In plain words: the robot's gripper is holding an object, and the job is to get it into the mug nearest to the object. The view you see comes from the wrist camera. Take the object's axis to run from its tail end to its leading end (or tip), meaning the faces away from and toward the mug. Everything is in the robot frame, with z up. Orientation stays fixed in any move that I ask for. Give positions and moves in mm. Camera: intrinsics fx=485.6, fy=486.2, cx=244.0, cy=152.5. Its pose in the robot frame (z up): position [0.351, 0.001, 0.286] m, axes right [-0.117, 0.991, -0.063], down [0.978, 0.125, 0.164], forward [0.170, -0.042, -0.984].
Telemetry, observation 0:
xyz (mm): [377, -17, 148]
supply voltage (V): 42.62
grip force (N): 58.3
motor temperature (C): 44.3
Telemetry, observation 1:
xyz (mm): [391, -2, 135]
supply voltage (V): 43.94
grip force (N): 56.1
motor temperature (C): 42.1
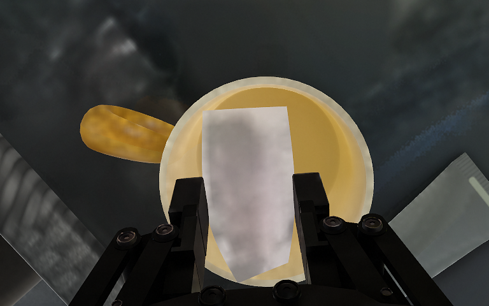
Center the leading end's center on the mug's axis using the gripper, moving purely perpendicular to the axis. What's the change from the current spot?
[4, 5, 0]
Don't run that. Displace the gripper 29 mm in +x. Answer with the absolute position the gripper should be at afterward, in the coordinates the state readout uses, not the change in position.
[420, -2, 135]
